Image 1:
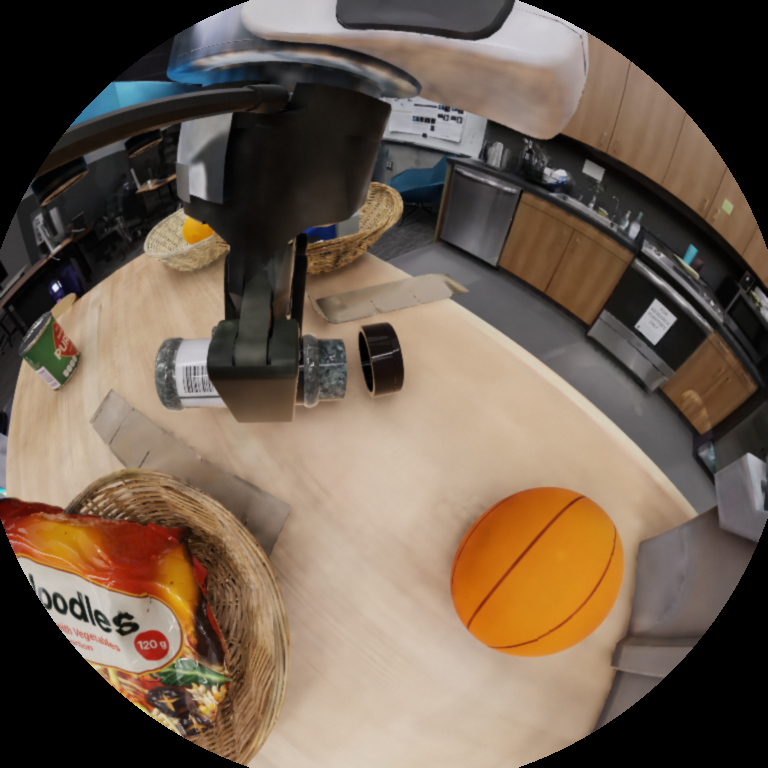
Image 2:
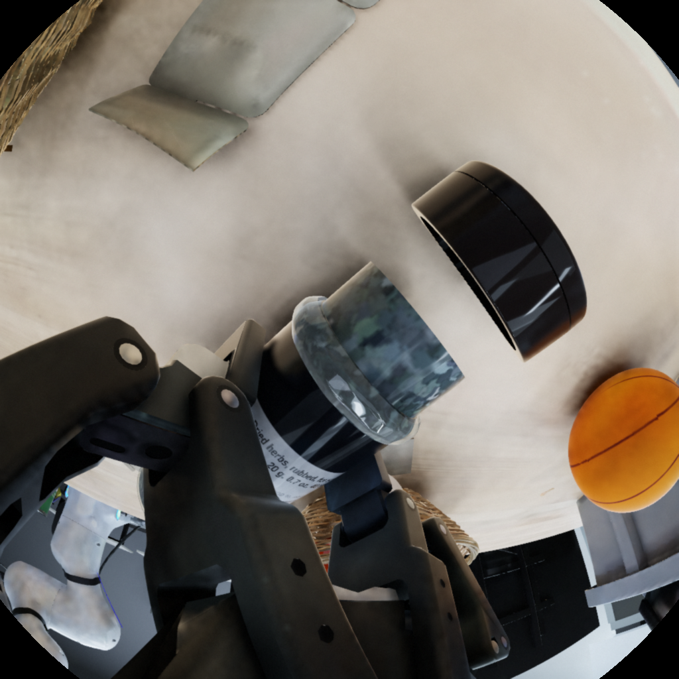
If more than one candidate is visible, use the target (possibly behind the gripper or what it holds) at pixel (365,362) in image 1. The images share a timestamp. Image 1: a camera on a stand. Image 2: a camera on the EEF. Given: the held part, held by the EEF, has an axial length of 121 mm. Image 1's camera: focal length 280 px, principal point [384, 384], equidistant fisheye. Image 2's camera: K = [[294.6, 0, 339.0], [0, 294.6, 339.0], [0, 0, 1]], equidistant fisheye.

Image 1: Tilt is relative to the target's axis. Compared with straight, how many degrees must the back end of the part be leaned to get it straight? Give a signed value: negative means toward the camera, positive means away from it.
+7°
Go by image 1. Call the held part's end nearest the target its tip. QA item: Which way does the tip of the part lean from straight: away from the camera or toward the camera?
The tip leans 7° away from the camera.
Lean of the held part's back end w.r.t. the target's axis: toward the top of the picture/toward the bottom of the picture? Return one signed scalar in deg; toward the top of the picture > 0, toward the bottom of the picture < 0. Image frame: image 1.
10
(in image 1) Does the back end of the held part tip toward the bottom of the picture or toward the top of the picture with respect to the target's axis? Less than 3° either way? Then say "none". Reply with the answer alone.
up
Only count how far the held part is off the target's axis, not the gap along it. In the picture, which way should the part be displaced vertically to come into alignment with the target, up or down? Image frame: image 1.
Up
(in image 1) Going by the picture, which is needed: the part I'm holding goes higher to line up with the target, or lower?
higher
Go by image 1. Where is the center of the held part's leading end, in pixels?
[340, 369]
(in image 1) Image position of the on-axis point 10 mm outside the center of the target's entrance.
[351, 364]
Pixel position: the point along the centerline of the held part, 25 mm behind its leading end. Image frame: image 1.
[303, 370]
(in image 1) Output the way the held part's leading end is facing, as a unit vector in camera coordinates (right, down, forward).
[0.94, -0.03, 0.33]
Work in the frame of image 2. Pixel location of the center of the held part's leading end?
[418, 319]
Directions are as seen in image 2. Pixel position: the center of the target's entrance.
[470, 282]
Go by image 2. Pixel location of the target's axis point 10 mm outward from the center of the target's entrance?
[440, 303]
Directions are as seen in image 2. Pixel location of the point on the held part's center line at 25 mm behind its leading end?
[350, 374]
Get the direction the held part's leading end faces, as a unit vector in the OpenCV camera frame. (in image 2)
[0.75, -0.63, -0.22]
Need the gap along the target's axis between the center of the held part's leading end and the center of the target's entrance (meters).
0.017
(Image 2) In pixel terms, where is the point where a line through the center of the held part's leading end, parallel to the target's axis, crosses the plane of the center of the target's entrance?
[470, 282]
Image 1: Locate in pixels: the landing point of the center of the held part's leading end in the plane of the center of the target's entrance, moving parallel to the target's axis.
[365, 364]
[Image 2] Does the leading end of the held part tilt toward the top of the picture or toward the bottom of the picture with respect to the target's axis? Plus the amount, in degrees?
4° up
